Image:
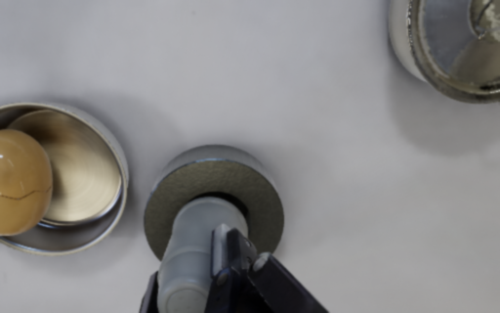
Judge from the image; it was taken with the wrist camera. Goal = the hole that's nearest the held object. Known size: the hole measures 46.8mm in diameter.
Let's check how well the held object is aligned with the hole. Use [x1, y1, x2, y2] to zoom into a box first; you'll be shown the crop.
[120, 113, 320, 313]
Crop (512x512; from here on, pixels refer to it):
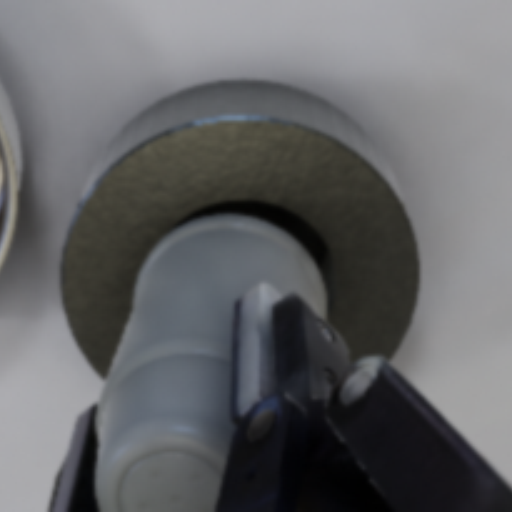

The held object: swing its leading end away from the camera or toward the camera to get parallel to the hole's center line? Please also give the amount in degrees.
Toward, 3°

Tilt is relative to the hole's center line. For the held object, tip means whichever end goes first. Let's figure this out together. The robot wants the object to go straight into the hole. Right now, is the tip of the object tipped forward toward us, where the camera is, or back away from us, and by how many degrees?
Back away from us, 3 degrees.

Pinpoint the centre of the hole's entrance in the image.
[242, 286]

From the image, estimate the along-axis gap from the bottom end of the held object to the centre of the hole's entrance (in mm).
6.9 mm

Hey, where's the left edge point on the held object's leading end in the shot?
[137, 294]

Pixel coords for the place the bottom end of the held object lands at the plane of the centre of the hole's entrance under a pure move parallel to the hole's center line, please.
[232, 286]

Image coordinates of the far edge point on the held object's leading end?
[229, 384]

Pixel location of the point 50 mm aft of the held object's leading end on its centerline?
[197, 424]

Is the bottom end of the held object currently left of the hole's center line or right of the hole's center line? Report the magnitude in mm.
Left, 2.5 mm

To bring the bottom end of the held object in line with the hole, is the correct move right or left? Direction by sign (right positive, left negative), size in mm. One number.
2.5

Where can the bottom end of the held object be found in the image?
[232, 300]

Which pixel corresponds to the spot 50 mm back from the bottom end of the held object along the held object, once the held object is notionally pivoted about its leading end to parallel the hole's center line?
[226, 436]
